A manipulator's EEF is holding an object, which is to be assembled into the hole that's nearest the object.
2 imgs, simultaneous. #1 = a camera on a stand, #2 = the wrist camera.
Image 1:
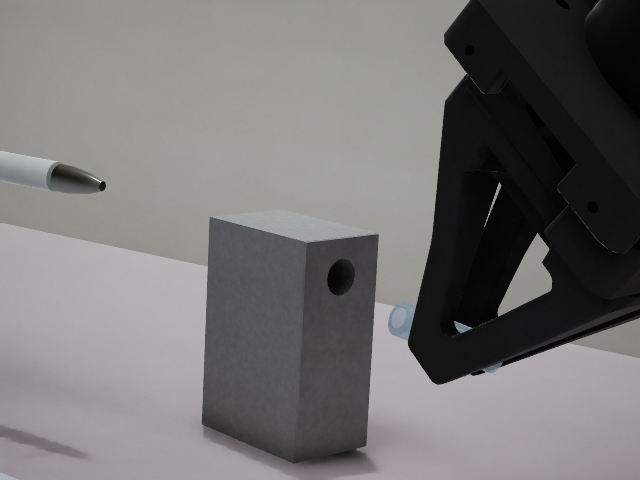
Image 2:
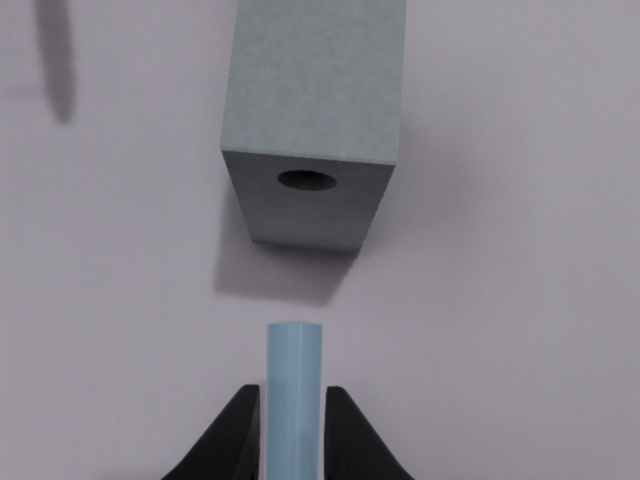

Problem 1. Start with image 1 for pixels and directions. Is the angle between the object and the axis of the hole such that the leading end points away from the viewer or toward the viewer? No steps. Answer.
Toward

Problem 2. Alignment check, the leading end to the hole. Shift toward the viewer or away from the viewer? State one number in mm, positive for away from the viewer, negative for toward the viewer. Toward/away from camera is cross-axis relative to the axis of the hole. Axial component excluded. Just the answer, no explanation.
-2.0

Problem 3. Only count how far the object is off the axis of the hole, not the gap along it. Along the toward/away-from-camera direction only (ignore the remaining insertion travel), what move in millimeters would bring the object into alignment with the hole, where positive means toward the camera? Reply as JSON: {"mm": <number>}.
{"mm": 2.0}

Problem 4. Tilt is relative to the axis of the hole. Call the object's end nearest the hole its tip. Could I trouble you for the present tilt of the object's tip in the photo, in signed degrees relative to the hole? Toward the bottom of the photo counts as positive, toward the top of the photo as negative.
-4.2°

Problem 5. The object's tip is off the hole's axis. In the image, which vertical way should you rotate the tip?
Down

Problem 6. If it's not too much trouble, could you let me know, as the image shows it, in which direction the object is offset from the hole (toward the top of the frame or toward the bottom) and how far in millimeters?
Toward the bottom of the frame, 6.4 mm
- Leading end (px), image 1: (398, 318)
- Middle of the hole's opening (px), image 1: (341, 277)
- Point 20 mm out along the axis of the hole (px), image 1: (390, 291)
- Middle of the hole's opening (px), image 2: (307, 181)
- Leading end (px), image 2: (294, 321)
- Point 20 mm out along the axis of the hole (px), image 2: (296, 293)
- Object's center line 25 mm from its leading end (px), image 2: (291, 468)
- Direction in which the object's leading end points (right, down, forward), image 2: [0.02, -0.99, 0.14]
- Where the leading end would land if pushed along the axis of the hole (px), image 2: (306, 192)
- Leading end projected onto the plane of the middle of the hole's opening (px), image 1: (339, 300)
